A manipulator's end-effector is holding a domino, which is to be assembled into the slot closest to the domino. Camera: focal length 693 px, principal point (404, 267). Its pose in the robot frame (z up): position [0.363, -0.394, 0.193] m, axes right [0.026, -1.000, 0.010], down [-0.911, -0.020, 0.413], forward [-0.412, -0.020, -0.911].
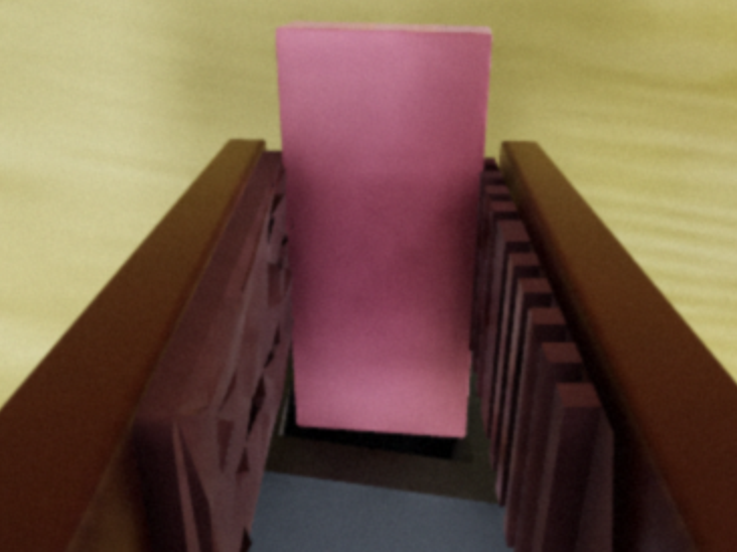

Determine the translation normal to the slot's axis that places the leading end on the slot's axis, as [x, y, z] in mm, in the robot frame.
[0.0, 0.0, -4.6]

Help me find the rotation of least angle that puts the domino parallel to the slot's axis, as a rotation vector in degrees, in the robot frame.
[0, 0, -10]

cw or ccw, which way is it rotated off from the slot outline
cw

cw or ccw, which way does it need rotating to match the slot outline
ccw

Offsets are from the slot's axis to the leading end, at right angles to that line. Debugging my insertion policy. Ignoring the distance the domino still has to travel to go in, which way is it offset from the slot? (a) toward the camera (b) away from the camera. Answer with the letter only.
a

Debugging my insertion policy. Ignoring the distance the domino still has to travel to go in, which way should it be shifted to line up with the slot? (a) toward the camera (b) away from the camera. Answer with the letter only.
b

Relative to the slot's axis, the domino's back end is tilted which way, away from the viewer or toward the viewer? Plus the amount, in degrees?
toward, 1°

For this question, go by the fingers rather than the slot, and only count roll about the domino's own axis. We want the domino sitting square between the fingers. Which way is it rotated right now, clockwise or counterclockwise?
Right now it's rotated clockwise, by 7°.
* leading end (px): (383, 414)
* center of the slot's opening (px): (378, 420)
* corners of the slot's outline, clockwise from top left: (291, 380), (464, 407), (473, 463), (278, 435)
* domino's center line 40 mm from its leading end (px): (386, 82)
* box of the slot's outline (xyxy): [278, 380, 473, 463]
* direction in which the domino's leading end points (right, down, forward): [-0.02, 0.91, 0.41]
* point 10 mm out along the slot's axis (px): (392, 355)
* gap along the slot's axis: 4 mm
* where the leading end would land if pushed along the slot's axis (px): (377, 442)
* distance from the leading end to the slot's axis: 5 mm
